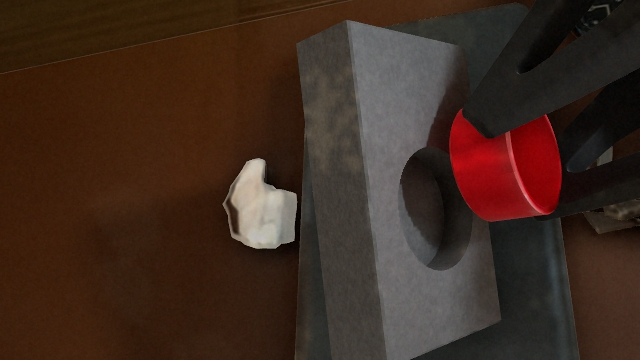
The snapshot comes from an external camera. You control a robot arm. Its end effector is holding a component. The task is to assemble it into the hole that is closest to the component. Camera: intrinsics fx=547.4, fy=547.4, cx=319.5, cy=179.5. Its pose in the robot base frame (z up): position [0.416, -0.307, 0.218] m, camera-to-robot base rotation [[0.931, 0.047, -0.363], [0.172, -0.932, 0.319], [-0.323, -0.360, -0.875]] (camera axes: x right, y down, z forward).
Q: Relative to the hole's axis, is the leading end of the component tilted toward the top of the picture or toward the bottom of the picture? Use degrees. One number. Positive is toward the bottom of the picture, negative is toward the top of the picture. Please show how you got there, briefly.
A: Leading end at (478, 164)
10 mm back along its center line: (515, 155)
If it were straight, that would be at (514, 158)
The difference has a component of 2.4 px toward the top of the picture
At about 4.02 px/mm, that's 2.4 / 4.02 = 0.6 mm
Its rear end leans asin(0.6 / 10) = 3° that way, so its leading end points toward the bottom of the picture
Answer: 3
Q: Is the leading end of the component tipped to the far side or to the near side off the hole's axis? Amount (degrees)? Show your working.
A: If it were straight, the component would be seen about 59° from end-on
It's seen about 64° from end-on
Its rear end leans 64 - 59 = 5° to the far side, so its leading end points to the near side
Answer: 5° to the near side
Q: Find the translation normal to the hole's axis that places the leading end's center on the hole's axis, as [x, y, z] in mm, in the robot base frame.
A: [-3.1, -13.7, 6.0]
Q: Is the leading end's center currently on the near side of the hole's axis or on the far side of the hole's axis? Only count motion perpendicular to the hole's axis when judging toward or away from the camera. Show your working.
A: Leading end at (478, 164), hole at (438, 207)
Gap along the axis ≈ 6.3 mm
Pushed straight in, it lands at (458, 167)
Its miss has a component of 25.7 px to the far side
Scale that way ≈ 2.19 px/mm
Offset = 25.7 / 2.19 = 11.7 mm
Answer: far side
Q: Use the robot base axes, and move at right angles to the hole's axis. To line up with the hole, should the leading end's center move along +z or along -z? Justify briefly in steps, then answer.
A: Move toward the bottom of the picture ≈ 9.8 mm, along [0.19, -0.91, -0.36]
Move to the far side ≈ -11.7 mm, along [0.43, 0.41, -0.81]
z: 9.8 × -0.36 + -11.7 × -0.81 = 5.9 mm
Answer: +z
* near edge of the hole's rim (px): (399, 214)
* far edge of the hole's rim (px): (471, 201)
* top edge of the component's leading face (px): (466, 107)
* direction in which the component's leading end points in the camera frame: [-0.72, 0.19, 0.67]
